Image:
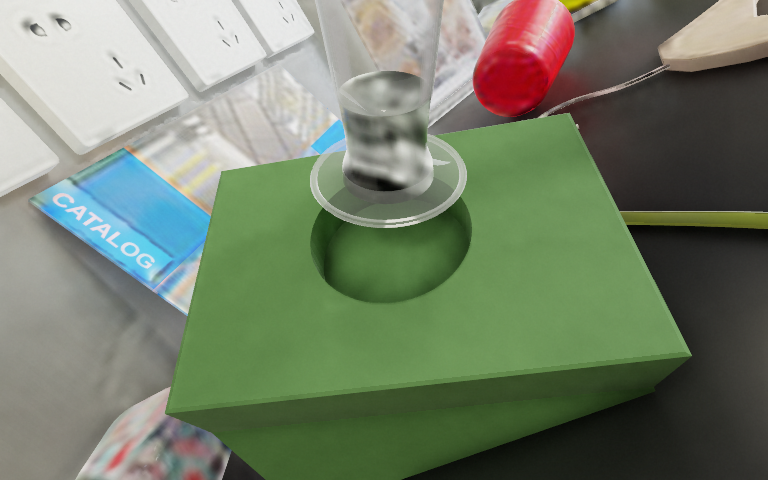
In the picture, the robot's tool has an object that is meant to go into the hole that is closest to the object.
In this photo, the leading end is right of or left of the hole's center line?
Right
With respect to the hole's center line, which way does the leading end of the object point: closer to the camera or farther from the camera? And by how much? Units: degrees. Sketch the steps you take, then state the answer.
Leading end at [388, 174]
30 mm back along its center line: [383, 79]
If it were straight, that would be at [369, 90]
The difference has a component of 8.8 px farther from the camera
At about 2.36 px/mm, that's 8.8 / 2.36 = 3.7 mm
Its back end leans asin(3.7 / 30) = 7° that way, so its leading end points closer to the camera
So: Closer, 7°
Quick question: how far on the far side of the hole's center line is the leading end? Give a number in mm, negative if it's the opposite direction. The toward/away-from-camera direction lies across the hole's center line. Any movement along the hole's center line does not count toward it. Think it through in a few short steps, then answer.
Leading end at [388, 174], hole at [388, 229]
Gap along the axis ≈ 9.8 mm
Pushed straight in, it lands at [392, 195]
Its miss has a component of 32.2 px farther from the camera
Scale that way ≈ 2.44 px/mm
Offset = 32.2 / 2.44 = 13.2 mm
So: 13.2
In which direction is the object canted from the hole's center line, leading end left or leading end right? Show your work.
Leading end at [388, 174]
30 mm back along its center line: [383, 79]
If it were straight, that would be at [369, 90]
The difference has a component of 16.7 px right
At about 3.99 px/mm, that's 16.7 / 3.99 = 4.2 mm
Its back end leans asin(4.2 / 30) = 8° that way, so its leading end points left
So: Left
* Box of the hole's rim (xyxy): [310, 170, 471, 303]
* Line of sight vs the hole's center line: 37°
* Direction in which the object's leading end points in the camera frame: [0.04, 0.69, 0.72]
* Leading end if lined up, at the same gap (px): [383, 209]
